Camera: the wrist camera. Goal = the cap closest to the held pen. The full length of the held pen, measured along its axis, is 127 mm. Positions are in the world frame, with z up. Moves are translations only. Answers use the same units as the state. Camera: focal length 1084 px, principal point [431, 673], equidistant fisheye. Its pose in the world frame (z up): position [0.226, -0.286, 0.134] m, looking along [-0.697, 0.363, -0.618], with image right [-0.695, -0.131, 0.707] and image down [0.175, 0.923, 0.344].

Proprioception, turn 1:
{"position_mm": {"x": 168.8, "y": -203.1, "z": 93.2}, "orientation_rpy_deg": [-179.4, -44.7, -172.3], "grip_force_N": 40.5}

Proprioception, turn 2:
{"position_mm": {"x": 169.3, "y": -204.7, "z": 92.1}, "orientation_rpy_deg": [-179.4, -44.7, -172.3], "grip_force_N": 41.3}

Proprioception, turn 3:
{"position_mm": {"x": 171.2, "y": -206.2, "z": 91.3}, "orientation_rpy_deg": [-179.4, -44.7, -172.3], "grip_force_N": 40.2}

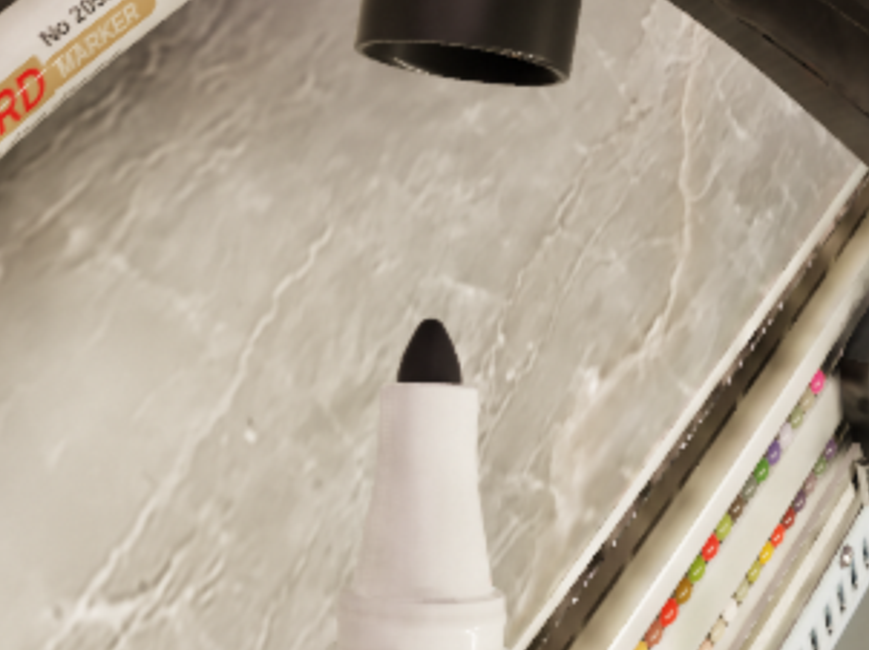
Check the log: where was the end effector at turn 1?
{"x": 168.8, "y": -203.1, "z": 93.2}
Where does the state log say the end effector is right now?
{"x": 171.2, "y": -206.2, "z": 91.3}
